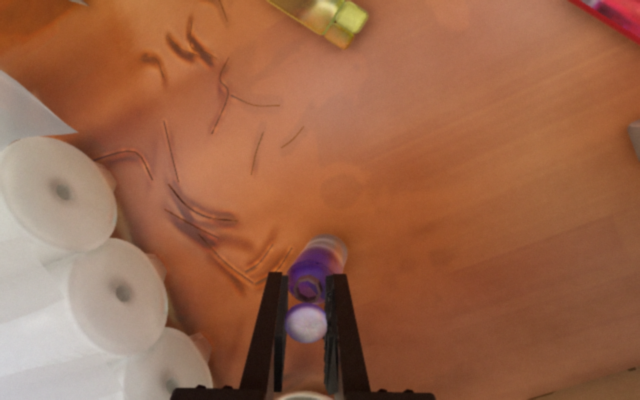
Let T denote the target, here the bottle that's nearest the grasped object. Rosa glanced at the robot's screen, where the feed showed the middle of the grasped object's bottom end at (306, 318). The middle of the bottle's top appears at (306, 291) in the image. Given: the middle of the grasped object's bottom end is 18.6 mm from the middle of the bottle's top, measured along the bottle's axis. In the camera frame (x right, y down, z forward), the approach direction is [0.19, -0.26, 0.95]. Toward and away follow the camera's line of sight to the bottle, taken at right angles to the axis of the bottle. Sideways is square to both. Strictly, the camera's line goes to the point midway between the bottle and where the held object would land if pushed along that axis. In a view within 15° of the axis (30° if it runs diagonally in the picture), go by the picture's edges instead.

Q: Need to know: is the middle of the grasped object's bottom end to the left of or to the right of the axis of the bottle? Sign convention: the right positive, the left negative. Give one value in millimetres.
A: 4.8
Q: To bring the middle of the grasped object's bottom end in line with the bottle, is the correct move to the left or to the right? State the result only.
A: left
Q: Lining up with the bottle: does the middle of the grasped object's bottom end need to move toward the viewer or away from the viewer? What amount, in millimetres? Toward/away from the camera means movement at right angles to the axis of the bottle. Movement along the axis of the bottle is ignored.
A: toward, 1.2 mm
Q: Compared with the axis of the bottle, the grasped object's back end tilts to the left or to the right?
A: right
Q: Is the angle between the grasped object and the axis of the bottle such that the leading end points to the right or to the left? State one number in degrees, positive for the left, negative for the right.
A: 11.0
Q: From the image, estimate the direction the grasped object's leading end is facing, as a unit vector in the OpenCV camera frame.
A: [-0.02, -0.25, 0.97]
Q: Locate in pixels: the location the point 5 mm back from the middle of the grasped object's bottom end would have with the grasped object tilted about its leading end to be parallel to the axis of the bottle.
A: (303, 324)
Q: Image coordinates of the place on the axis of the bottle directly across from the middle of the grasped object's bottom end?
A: (297, 311)
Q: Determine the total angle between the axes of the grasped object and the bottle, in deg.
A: 12.5°
